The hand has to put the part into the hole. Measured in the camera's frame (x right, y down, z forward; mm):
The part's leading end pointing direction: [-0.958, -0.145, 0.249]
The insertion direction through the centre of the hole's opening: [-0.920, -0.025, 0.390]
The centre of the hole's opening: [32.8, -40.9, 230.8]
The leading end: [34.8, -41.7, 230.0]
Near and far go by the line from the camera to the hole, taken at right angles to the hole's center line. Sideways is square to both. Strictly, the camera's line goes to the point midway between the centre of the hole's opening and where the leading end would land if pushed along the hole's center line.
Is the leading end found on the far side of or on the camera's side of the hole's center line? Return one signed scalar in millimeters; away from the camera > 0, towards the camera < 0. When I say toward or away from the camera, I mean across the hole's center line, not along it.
0.2

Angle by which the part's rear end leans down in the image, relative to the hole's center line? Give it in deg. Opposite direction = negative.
8

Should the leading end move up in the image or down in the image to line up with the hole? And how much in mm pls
down, 0.8 mm

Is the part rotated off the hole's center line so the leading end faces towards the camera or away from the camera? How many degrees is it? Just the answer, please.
towards, 7°
